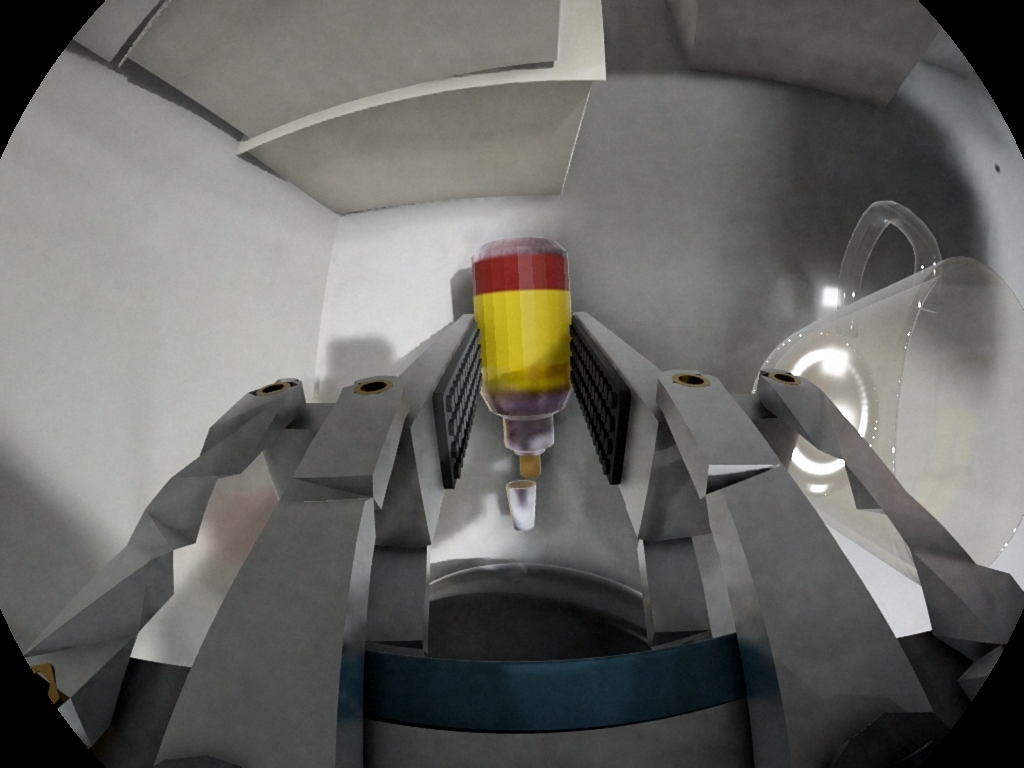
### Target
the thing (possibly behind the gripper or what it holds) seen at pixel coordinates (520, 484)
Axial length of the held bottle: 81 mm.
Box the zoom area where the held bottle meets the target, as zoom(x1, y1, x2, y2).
zoom(470, 360, 600, 490)
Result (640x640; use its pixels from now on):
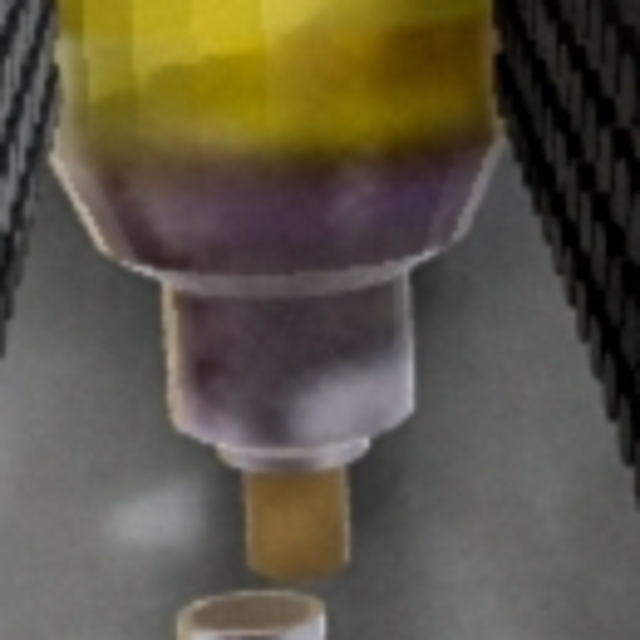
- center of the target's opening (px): [250, 613]
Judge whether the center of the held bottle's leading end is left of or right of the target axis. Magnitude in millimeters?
right, 3.7 mm
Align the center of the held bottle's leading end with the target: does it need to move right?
no
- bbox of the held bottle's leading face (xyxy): [249, 542, 348, 579]
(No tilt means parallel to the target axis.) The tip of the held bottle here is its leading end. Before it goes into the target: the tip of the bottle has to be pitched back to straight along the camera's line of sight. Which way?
Toward the lens
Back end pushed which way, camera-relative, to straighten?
Away from the camera.
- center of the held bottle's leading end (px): [299, 560]
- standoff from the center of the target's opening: 2.3 mm
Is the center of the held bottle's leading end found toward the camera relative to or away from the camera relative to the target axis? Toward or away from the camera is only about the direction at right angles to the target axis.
away
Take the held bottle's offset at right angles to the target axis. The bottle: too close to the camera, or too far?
Too far
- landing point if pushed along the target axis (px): [300, 590]
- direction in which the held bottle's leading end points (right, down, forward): [0.05, 0.99, 0.15]
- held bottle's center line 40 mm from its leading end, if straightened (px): [266, 17]
